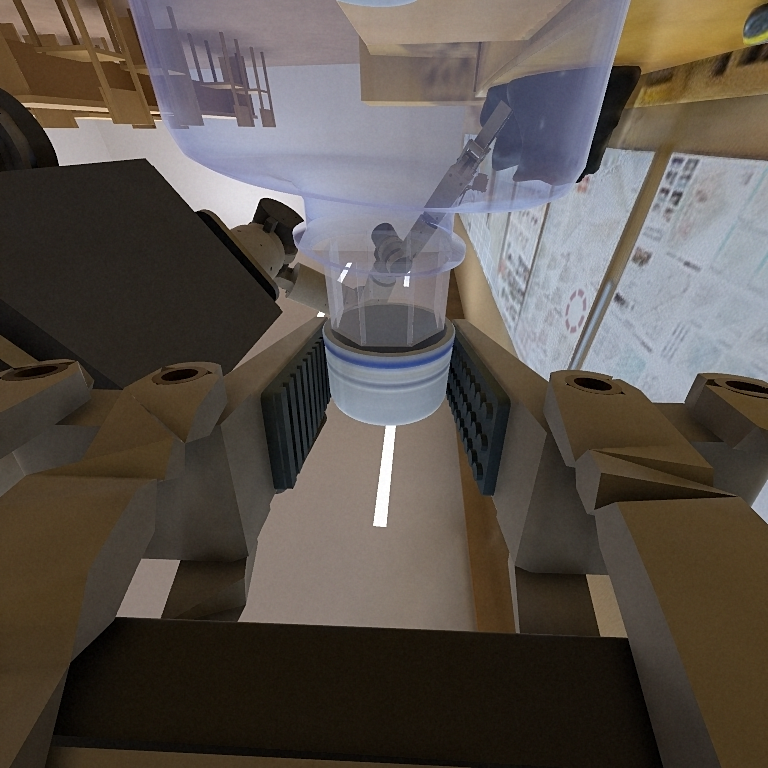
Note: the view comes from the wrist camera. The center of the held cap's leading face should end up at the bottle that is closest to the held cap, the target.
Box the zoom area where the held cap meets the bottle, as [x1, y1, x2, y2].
[280, 240, 500, 460]
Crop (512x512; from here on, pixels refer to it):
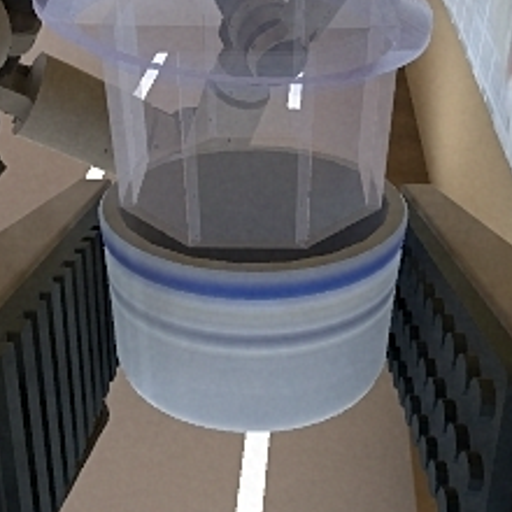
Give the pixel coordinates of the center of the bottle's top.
(252, 183)
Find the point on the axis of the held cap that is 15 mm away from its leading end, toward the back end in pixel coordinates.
(251, 312)
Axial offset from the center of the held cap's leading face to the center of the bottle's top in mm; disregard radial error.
2.6 mm
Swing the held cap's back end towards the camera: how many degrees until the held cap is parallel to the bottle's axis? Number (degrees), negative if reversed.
-3.7
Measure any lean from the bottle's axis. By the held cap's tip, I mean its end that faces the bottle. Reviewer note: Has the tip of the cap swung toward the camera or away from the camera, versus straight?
The tip has swung 3.7° away from the camera.
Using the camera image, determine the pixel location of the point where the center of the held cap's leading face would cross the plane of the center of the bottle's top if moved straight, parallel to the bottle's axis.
(252, 176)
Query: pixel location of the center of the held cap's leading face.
(253, 198)
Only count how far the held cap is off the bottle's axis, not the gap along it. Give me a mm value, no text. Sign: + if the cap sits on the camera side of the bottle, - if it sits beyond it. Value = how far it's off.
-1.6
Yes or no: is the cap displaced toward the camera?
No
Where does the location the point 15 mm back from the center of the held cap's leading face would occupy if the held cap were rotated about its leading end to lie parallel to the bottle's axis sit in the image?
(253, 307)
